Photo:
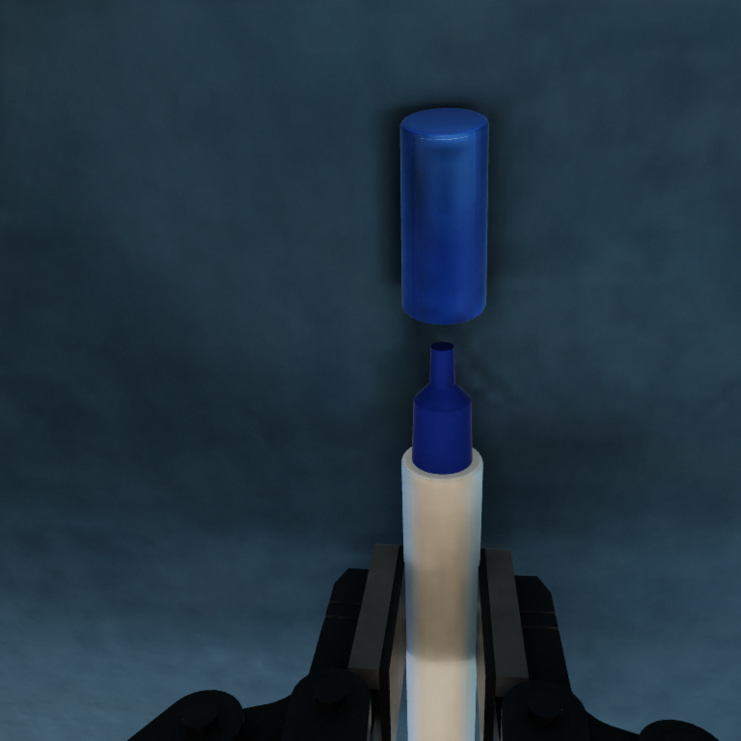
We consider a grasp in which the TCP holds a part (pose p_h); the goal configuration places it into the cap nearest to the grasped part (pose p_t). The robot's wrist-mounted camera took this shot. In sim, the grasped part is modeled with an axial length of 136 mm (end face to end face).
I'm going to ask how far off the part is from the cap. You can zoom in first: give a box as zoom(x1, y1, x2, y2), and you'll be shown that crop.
zoom(300, 240, 550, 490)
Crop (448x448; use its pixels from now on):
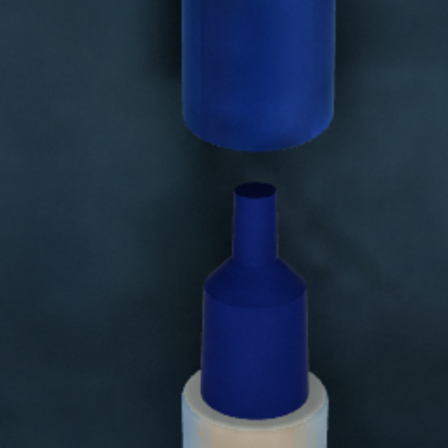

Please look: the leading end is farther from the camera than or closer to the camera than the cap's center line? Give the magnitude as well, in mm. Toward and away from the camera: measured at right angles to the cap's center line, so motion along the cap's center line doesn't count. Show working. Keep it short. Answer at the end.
Leading end at [255, 190], cap at [257, 112]
Gap along the axis ≈ 6.1 mm
Pushed straight in, it lands at [255, 135]
Its miss has a component of 23.1 px closer to the camera
Scale that way ≈ 5.57 px/mm
Offset = 23.1 / 5.57 = 4.1 mm
Final answer: Closer, 4.1 mm

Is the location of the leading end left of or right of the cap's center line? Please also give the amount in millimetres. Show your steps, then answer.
Leading end at [255, 190], cap at [257, 112]
Gap along the axis ≈ 6.1 mm
Pushed straight in, it lands at [255, 135]
Its miss has a component of 2.3 px left
Scale that way ≈ 10.8 px/mm
Offset = 2.3 / 10.8 = 0.2 mm
Final answer: Left, 0.2 mm

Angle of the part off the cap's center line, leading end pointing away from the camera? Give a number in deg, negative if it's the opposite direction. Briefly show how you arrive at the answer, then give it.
Leading end at [255, 190]
20 mm back along its center line: [254, 373]
If it were straight, that would be at [255, 350]
The difference has a component of 25.9 px closer to the camera
At about 6.52 px/mm, that's 25.9 / 6.52 = 4.0 mm
Its rear end leans asin(4.0 / 20) = 12° that way, so its leading end points farther from the camera
Final answer: 12

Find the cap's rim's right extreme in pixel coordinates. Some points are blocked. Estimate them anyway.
[328, 111]

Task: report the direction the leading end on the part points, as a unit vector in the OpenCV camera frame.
[-0.04, -0.91, -0.41]
